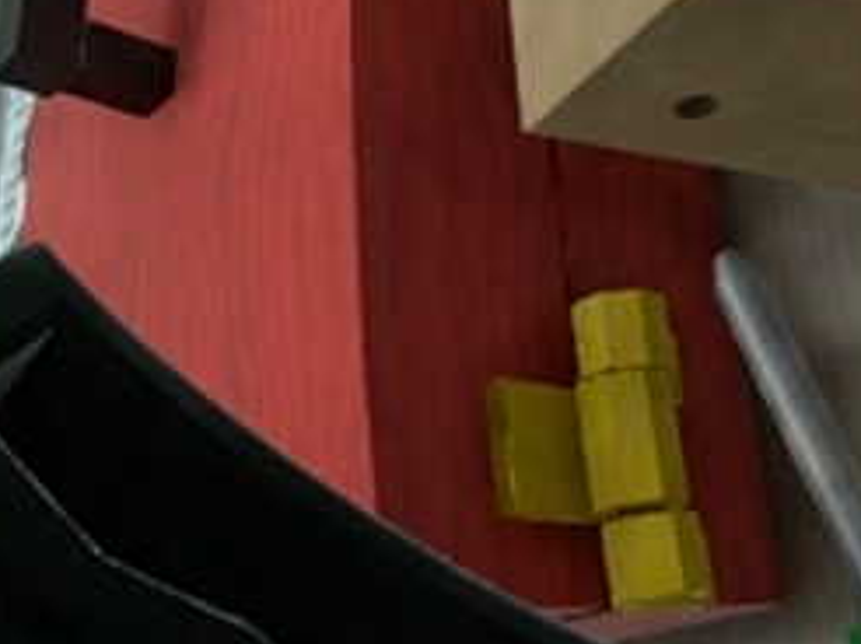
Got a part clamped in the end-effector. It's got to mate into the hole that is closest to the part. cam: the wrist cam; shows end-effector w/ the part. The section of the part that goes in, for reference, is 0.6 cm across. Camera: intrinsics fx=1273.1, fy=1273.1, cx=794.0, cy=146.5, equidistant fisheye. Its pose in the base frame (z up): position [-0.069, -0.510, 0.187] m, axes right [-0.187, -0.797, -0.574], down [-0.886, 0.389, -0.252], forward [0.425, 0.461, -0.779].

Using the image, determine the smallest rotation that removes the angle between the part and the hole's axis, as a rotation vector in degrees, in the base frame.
[0, 7, -12]
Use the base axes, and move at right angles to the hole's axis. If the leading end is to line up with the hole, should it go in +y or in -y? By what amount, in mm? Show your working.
Move right ≈ -0.1 mm, along [0.00, -0.82, -0.57]
Move away from the camera ≈ 4.4 mm, along [0.00, 0.57, -0.82]
y: -0.1 × -0.82 + 4.4 × 0.57 = 2.6 mm
Answer: 2.6 mm +y
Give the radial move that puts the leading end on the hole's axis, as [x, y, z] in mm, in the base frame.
[0.0, 2.6, -3.5]
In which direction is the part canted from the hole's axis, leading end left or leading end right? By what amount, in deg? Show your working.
Leading end at (724,255)
30 mm back along its center line: (829,470)
If it were straight, that would be at (768,491)
The difference has a component of 64.1 px right
At about 8.63 px/mm, that's 64.1 / 8.63 = 7.4 mm
Its back end leans asin(7.4 / 30) = 14° that way, so its leading end points left
Answer: 14° left
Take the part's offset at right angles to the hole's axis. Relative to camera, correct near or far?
Far
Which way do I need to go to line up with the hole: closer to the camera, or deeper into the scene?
Deeper into the scene.
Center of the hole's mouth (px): (697,107)
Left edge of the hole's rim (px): (672,111)
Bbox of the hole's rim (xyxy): [672, 94, 721, 119]
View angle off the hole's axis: 62°
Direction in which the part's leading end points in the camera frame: [-0.42, -0.81, 0.41]
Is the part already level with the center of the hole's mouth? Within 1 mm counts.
No
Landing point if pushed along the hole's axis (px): (695,91)
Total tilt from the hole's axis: 14°
